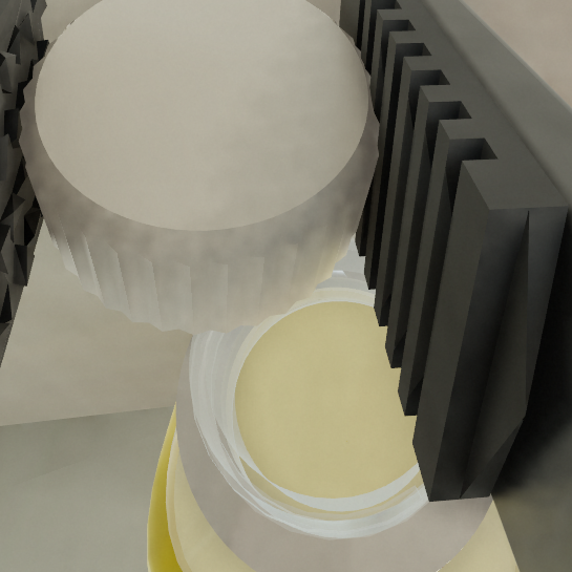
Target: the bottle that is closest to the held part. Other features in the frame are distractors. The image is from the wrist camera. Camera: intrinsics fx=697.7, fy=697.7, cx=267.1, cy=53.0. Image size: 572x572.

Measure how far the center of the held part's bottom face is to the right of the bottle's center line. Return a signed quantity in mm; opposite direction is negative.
-5.5
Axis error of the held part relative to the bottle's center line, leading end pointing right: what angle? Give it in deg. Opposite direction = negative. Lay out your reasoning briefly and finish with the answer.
Leading end at [206, 182]
10 mm back along its center line: [205, 120]
If it were straight, that would be at [183, 125]
The difference has a component of 22.1 px right
At about 11.49 px/mm, that's 22.1 / 11.49 = 1.9 mm
Its rear end leans asin(1.9 / 10) = 11° that way, so its leading end points left
=> -11
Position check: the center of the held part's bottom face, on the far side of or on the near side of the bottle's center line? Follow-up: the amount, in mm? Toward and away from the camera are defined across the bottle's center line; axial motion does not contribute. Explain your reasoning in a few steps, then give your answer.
Leading end at [206, 182], bottle at [326, 352]
Gap along the axis ≈ 5.9 mm
Pushed straight on, it lands at [218, 210]
Its miss has a component of 170.2 px to the far side
Scale that way ≈ 9.84 px/mm
Offset = 170.2 / 9.84 = 17.3 mm
=> 17.3 mm to the far side
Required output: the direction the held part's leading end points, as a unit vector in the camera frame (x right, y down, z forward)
[-0.05, 0.68, 0.73]
